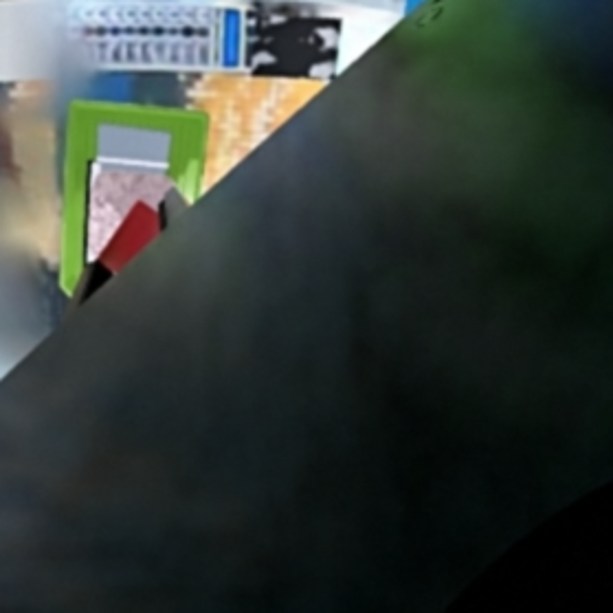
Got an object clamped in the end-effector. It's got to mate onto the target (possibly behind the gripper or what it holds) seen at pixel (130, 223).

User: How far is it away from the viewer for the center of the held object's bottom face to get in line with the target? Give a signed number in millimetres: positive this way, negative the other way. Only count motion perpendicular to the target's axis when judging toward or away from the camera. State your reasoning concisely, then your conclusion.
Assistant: Leading end at [149, 251], target at [130, 223]
Gap along the axis ≈ 33.9 mm
Pushed straight on, it lands at [156, 213]
Its miss has a component of 15.7 px toward the viewer
Scale that way ≈ 2.65 px/mm
Offset = 15.7 / 2.65 = 5.9 mm
Answer: 5.9
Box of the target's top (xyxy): [89, 175, 175, 269]
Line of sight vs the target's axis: 21 degrees
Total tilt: 7 degrees
